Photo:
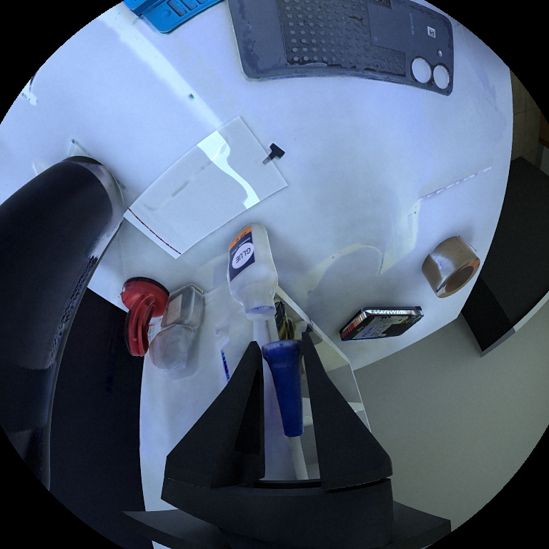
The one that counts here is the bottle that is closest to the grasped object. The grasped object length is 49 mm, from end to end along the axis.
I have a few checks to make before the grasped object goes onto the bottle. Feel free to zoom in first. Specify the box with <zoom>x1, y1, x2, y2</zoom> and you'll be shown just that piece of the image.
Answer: <zoom>150, 270, 370, 490</zoom>
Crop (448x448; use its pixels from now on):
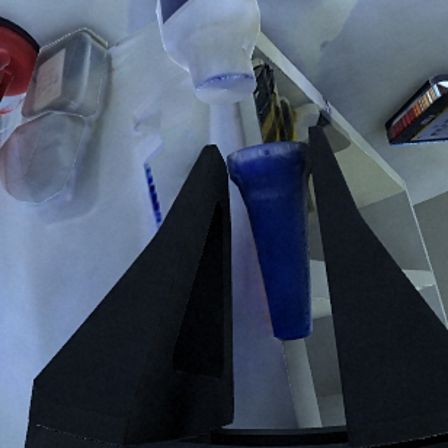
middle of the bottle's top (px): [225, 89]
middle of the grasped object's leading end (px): [268, 153]
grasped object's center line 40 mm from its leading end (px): [291, 301]
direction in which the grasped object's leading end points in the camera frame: [-0.13, -0.83, 0.55]
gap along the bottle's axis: 20.2 mm
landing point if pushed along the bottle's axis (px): [256, 90]
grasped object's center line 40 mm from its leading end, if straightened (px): [297, 300]

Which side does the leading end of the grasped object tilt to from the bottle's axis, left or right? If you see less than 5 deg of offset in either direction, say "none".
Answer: none

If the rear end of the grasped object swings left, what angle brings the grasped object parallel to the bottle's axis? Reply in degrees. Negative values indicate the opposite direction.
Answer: -2

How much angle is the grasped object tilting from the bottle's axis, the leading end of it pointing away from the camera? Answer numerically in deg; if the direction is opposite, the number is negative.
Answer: -9

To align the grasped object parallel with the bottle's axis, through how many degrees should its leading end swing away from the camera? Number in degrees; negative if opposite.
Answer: 9

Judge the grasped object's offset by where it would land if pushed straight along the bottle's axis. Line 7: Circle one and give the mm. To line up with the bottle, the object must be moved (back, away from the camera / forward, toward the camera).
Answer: Forward, toward the camera, 3.2 mm

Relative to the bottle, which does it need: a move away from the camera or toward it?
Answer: toward

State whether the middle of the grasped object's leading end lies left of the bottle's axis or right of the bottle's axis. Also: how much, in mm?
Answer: right, 8.6 mm

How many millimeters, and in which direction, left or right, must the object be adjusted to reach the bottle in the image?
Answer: 8.6 mm, left
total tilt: 10 deg
